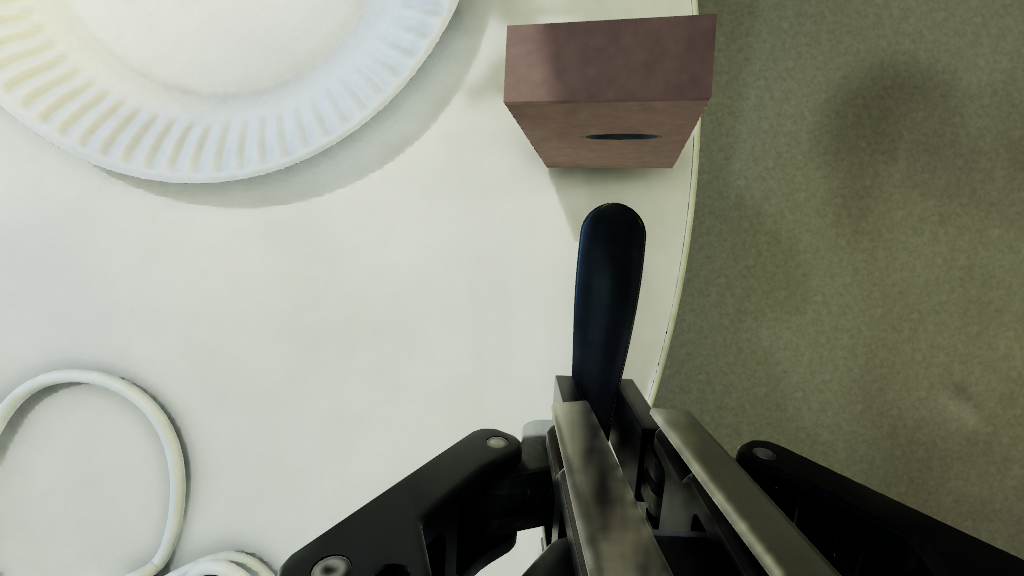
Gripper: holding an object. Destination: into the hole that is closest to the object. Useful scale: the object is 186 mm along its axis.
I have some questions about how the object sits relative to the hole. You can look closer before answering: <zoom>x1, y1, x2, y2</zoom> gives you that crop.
<zoom>470, 60, 840, 430</zoom>
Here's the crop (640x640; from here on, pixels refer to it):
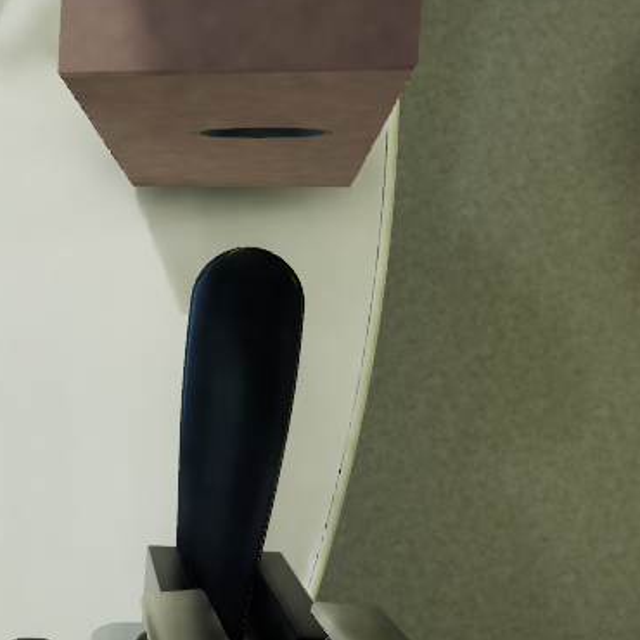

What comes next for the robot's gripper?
Tilt the object's tail end 3 degrees right and 10 degrees to the near side, pivoting on its leading end. Shift the object 11 mm to the far side. Then slide it straight in.

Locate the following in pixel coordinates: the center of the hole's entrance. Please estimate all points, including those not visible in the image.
(261, 132)

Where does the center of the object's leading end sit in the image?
(251, 246)

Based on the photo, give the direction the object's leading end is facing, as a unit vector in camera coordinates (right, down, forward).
[0.06, -0.98, -0.21]

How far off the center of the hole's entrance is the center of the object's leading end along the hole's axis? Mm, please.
23 mm

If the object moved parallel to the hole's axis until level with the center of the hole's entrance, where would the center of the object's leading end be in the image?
(259, 116)

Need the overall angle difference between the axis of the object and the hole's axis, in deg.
10
